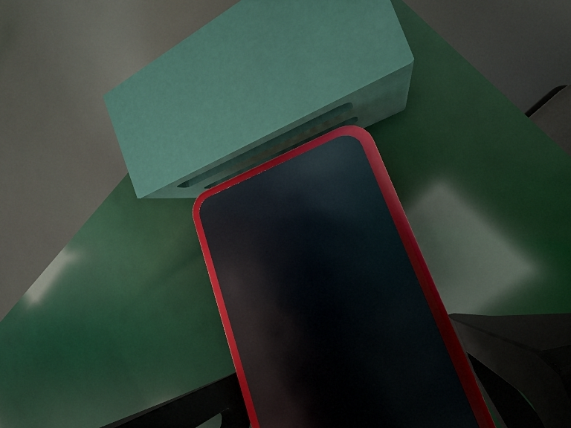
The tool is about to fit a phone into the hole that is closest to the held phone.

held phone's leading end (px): (269, 162)
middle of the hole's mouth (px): (257, 150)
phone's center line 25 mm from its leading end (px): (288, 217)
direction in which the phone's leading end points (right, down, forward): [-0.32, -0.93, 0.19]
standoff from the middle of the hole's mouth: 6.7 mm
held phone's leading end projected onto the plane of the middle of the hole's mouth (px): (263, 147)
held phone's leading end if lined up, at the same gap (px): (262, 164)
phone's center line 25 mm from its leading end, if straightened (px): (289, 217)
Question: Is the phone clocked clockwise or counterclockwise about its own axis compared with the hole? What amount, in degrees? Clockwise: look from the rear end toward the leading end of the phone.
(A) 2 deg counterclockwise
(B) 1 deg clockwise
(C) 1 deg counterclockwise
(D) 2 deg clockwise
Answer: D
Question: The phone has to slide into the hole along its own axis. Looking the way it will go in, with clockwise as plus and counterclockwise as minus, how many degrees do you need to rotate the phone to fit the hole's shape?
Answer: -2°
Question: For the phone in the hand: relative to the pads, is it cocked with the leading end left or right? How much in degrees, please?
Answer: 0 deg
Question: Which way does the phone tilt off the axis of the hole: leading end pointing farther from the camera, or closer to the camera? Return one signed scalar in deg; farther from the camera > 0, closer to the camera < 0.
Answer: 7
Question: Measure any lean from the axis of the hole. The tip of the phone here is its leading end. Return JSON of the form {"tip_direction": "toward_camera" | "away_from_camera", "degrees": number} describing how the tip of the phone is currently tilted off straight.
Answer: {"tip_direction": "away_from_camera", "degrees": 7}
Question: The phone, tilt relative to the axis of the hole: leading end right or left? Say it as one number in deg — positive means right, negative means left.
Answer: 1
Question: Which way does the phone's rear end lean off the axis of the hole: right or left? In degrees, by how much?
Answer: 1 deg left
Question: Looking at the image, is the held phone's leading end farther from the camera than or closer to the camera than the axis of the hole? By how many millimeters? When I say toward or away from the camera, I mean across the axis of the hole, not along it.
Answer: 0.1 mm closer
